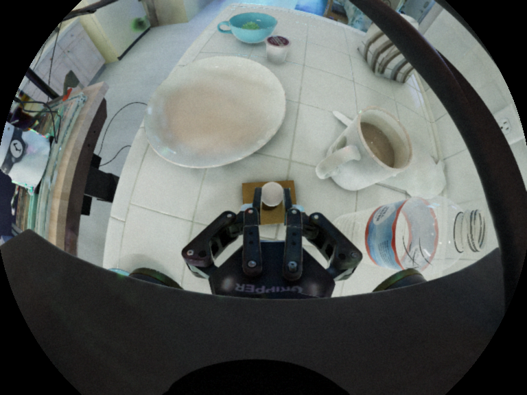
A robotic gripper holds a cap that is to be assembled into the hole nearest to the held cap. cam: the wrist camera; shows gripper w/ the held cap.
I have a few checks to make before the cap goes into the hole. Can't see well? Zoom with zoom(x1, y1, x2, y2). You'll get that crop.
zoom(240, 150, 340, 250)
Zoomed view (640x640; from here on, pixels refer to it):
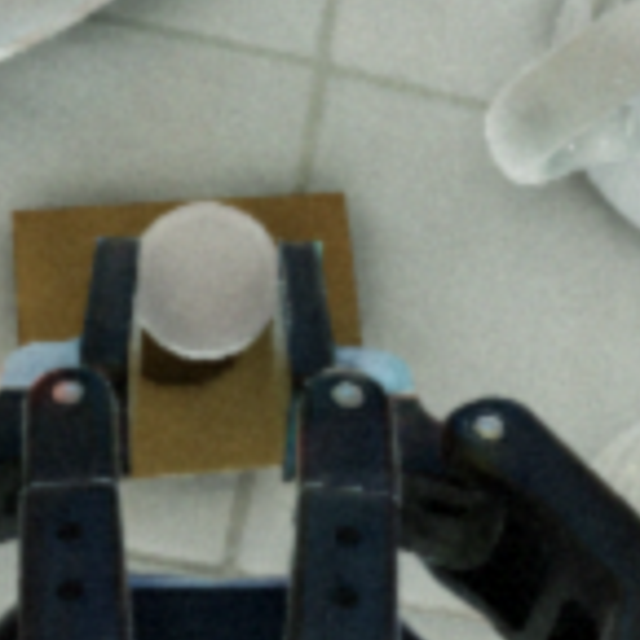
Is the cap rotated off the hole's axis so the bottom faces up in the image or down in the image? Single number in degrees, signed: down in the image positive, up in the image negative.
-6
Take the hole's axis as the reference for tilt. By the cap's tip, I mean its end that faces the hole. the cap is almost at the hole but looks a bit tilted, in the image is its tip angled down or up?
its tip is angled up.
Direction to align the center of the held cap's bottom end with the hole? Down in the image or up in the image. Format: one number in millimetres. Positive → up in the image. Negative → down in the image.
0.5
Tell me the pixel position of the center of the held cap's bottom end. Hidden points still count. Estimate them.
(204, 284)
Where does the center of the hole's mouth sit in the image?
(178, 309)
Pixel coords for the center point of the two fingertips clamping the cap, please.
(205, 287)
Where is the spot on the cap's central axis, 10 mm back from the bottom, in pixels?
(206, 278)
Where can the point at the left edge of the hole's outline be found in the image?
(99, 308)
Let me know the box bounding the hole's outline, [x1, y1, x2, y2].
[99, 233, 255, 386]
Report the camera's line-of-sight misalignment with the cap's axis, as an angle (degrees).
6 degrees
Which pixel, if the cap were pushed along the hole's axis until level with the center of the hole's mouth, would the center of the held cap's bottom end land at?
(189, 311)
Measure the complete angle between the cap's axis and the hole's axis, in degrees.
8 degrees
